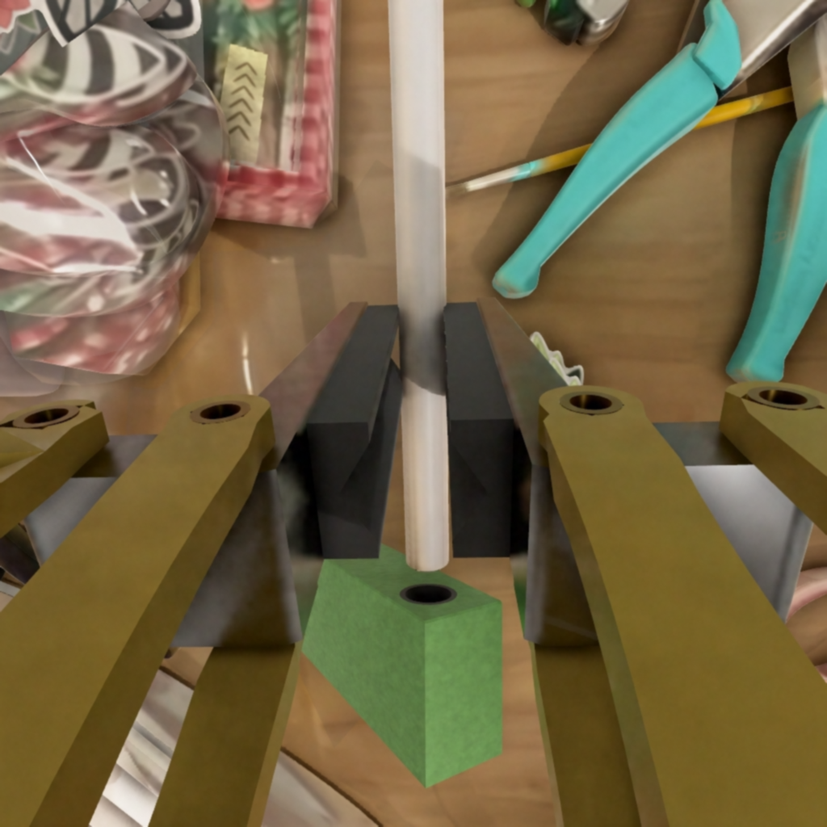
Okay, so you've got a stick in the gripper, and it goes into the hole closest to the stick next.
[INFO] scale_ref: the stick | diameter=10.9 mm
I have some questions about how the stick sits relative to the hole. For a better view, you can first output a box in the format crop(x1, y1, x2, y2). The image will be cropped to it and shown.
crop(300, 390, 580, 670)
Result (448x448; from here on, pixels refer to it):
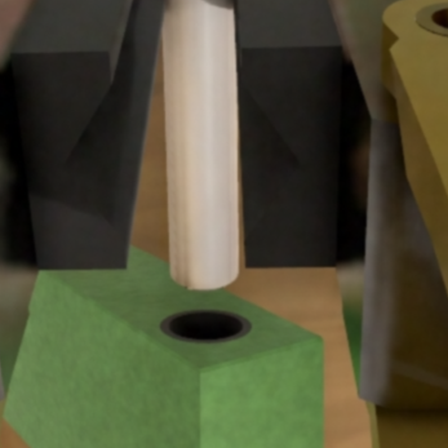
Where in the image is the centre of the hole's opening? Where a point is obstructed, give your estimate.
(205, 325)
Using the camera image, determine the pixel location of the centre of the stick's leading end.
(204, 275)
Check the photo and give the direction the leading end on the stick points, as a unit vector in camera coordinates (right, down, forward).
[0.03, 0.97, 0.26]
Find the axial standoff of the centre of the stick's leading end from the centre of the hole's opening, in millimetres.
6.8 mm
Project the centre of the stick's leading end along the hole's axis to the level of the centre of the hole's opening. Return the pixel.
(204, 316)
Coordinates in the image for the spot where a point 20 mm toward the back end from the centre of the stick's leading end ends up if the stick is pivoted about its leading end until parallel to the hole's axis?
(203, 151)
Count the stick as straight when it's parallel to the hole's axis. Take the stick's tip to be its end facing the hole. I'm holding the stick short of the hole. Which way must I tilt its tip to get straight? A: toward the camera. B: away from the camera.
A
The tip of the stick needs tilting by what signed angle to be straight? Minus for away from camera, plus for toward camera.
+12.5°
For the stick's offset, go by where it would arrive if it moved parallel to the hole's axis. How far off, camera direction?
3.9 mm too far from the camera.
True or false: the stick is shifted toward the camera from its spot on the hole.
False
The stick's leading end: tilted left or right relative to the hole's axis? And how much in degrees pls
right, 0.9 degrees
